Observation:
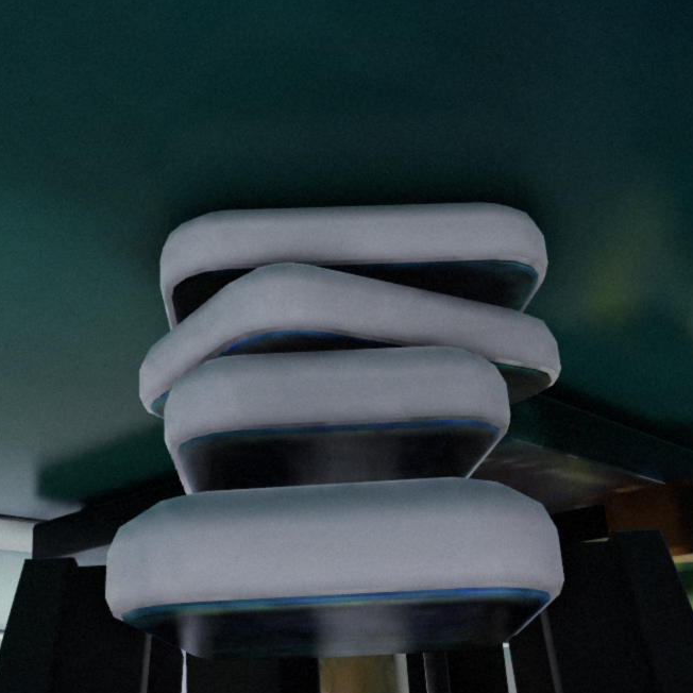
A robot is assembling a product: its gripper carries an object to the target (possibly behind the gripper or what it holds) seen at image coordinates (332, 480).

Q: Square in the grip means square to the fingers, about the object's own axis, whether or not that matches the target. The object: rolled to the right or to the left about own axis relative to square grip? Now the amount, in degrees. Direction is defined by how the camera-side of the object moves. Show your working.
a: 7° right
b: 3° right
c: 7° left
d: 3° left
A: Across its leading end, its midline runs from [187, 533] to [492, 516]
Square in the fingers, that would run from [185, 532] to [491, 518]
So it's rolled about 3° to the left
=> d
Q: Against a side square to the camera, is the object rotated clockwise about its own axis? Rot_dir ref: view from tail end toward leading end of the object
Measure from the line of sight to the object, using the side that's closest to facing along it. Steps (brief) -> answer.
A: Across its leading end, its midline runs from [187, 533] to [492, 516]
Square to the camera, that would run from [185, 532] to [491, 518]
So it's rolled about 2° anticlockwise
=> no
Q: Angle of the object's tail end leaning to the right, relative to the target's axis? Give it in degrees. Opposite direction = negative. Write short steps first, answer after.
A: Leading end at [338, 525]
10 mm back along its center line: [343, 627]
If it were straight, that would be at [345, 628]
The difference has a component of 2.4 px to the left
At about 10.35 px/mm, that's 2.4 / 10.35 = 0.2 mm
Its tail end leans asin(0.2 / 10) = 1° that way, so its leading end points to the right
=> -1
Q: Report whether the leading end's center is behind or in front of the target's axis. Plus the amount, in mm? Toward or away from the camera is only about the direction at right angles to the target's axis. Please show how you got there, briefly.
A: Leading end at [338, 525], target at [332, 480]
Gap along the axis ≈ 9.0 mm
Pushed straight on, it lands at [332, 438]
Its miss has a component of 41.4 px toward the viewer
Scale that way ≈ 2.12 px/mm
Offset = 41.4 / 2.12 = 19.5 mm
=> in front, 19.5 mm
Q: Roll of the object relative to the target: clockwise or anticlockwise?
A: anticlockwise
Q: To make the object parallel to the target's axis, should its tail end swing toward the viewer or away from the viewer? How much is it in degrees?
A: away, 2°
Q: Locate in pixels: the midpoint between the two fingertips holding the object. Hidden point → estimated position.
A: [343, 602]
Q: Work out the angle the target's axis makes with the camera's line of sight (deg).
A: 77°
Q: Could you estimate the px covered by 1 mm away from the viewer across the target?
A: 1.8
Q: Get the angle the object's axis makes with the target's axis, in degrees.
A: 3°
